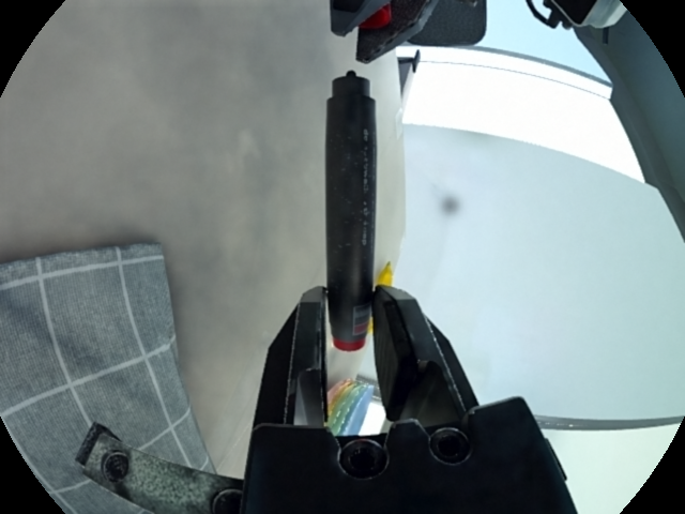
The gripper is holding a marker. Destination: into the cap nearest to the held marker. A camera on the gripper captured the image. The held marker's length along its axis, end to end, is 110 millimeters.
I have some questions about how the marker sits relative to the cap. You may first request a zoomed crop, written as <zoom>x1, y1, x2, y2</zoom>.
<zoom>240, 0, 470, 230</zoom>
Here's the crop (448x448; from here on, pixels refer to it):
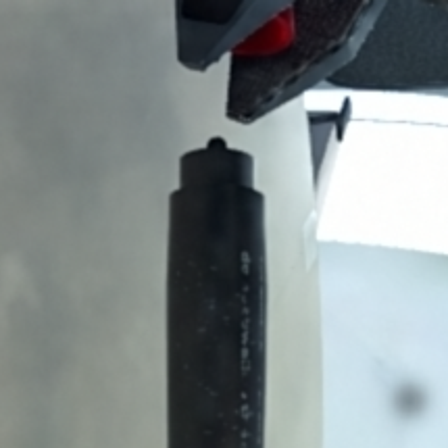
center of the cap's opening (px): x=245, y=31
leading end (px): x=216, y=136
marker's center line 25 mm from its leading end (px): x=217, y=259
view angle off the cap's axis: 54 deg
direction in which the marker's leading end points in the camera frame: [0.00, -0.96, -0.29]
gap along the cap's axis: 24.2 mm
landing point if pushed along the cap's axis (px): x=227, y=38
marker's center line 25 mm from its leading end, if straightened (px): x=204, y=258
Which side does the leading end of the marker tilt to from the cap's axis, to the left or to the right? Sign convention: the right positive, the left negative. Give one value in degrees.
-5
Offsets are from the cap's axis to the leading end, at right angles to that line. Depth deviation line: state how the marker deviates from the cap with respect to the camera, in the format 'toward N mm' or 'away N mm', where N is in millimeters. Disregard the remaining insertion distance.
away 3.4 mm
